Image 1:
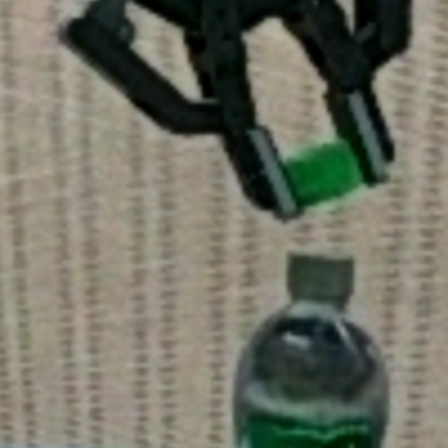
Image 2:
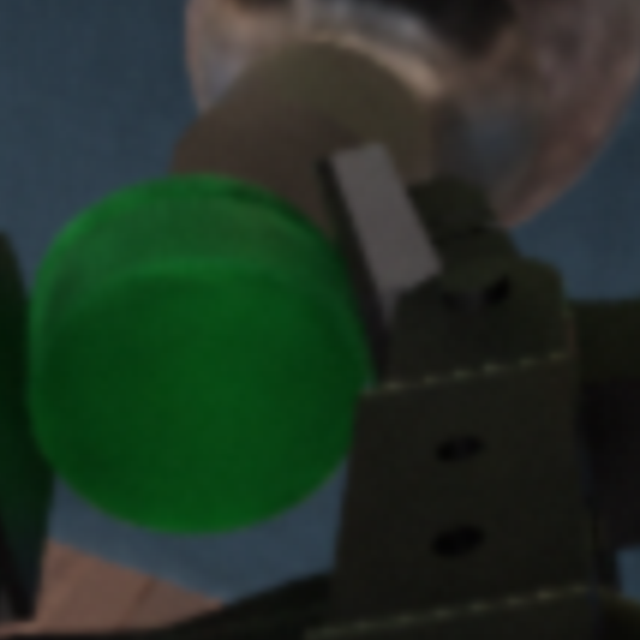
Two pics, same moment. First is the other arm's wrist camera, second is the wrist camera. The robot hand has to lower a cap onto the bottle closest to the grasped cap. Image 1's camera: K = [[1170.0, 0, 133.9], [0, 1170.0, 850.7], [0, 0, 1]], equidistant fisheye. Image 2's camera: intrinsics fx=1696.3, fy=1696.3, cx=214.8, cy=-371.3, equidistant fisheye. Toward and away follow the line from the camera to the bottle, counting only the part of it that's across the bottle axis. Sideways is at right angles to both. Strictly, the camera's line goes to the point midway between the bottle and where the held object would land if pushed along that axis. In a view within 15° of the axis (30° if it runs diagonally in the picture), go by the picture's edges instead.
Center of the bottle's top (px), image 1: (321, 253)
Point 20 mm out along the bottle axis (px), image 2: (206, 296)

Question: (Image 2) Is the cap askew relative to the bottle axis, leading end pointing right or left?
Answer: Left

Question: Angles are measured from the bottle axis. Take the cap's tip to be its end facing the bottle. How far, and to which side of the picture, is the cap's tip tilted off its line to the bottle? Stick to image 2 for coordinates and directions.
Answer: 20° to the left
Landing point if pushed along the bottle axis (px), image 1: (323, 253)
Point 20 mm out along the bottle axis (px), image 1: (325, 202)
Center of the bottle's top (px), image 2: (279, 203)
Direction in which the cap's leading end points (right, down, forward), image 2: [-0.06, -0.12, 0.99]
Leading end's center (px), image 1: (326, 195)

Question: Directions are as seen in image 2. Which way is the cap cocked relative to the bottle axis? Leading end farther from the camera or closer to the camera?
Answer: Farther

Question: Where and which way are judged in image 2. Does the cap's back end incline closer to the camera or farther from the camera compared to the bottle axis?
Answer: Closer
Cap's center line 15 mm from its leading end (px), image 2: (198, 395)
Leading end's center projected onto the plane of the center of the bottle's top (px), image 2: (275, 203)
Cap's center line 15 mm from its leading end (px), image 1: (311, 159)
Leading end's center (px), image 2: (189, 312)
